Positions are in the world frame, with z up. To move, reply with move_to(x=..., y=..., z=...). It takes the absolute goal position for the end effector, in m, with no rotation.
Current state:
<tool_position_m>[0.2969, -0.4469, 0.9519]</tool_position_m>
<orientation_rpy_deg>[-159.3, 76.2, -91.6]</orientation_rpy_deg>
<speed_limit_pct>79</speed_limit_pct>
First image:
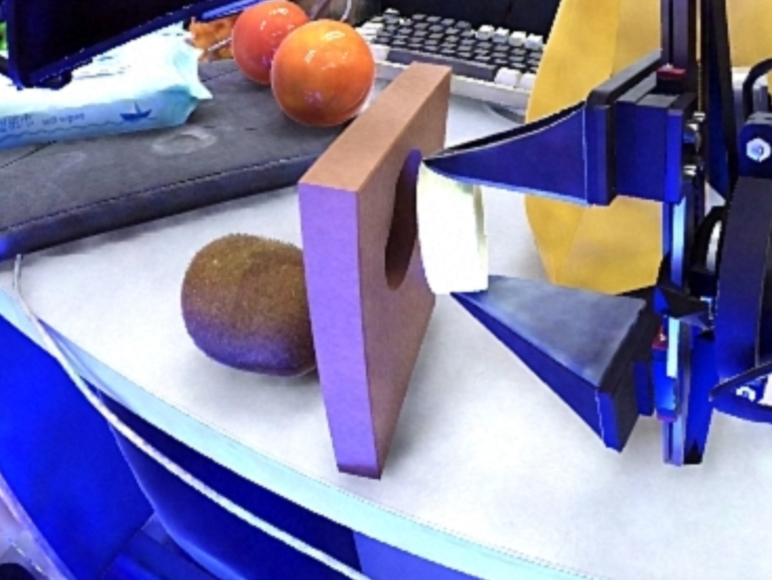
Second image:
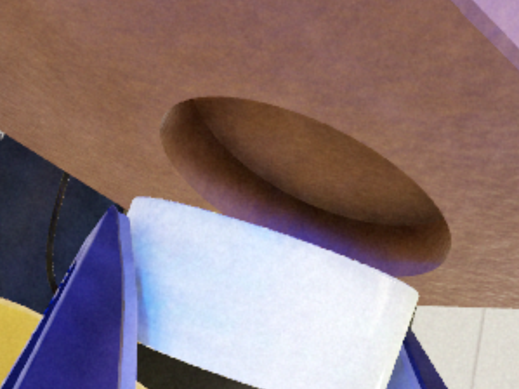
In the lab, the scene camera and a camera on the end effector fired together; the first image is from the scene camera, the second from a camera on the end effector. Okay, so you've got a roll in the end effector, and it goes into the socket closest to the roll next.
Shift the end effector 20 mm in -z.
move_to(x=0.2969, y=-0.4469, z=0.9319)
